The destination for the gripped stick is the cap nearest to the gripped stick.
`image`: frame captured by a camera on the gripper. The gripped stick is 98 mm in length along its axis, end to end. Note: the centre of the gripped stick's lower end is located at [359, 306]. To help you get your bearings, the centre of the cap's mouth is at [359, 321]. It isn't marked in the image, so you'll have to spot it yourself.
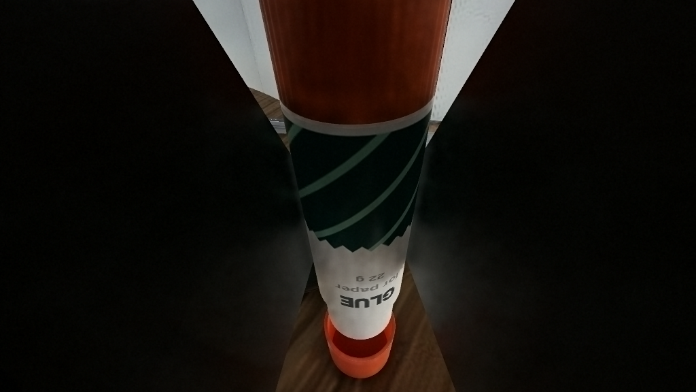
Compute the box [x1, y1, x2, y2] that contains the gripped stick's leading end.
[328, 277, 391, 339]

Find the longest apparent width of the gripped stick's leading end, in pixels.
64

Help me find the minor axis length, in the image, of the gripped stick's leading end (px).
61

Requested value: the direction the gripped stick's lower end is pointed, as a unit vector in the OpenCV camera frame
[0.04, 0.73, 0.68]

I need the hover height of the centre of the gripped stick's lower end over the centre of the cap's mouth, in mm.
5.3

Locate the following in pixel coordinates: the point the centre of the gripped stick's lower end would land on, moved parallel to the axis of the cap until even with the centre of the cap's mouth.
[359, 311]

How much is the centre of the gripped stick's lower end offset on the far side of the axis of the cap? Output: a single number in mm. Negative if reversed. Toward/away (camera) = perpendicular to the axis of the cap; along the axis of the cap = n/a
3.7

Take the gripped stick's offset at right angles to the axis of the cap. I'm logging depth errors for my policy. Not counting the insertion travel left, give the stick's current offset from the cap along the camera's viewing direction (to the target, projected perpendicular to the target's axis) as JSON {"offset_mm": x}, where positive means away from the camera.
{"offset_mm": 3.7}

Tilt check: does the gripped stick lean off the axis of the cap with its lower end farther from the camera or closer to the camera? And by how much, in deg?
2.1° closer

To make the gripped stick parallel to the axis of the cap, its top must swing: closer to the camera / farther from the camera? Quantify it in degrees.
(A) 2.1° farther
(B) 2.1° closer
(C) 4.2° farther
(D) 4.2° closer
B
